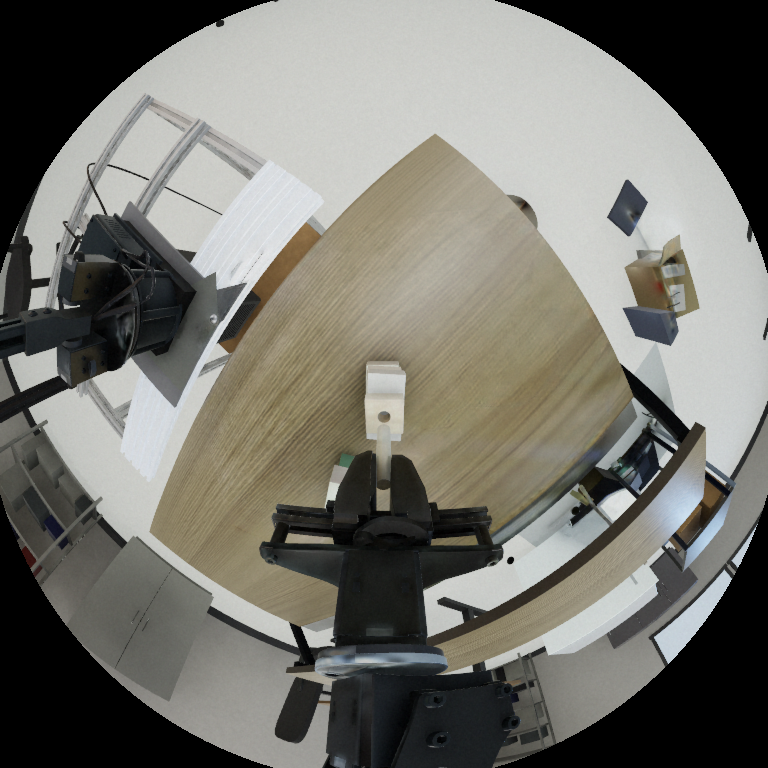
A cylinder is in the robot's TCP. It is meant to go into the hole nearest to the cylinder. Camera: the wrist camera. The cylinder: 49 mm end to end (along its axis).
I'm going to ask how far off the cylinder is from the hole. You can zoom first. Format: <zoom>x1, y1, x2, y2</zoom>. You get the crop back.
<zoom>320, 380, 420, 480</zoom>
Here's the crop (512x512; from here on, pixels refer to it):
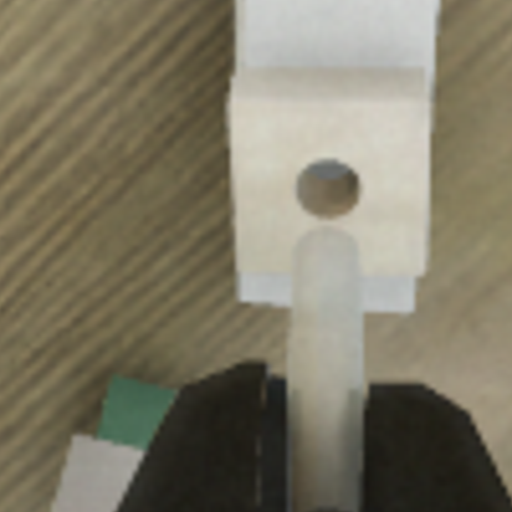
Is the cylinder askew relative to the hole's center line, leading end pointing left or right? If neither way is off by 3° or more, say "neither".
neither
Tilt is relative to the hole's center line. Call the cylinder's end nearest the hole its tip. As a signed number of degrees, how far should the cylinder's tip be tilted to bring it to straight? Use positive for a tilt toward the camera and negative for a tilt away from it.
-10°
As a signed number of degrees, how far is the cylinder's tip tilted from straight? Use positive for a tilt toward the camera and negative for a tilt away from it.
+10°
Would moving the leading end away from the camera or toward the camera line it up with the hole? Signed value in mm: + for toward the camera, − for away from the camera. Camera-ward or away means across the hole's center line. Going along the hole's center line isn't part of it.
-4.9
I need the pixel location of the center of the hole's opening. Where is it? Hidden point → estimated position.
(328, 190)
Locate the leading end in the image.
(326, 253)
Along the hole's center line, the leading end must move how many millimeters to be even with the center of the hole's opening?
30.7 mm
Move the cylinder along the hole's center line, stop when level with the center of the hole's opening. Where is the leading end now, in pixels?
(327, 160)
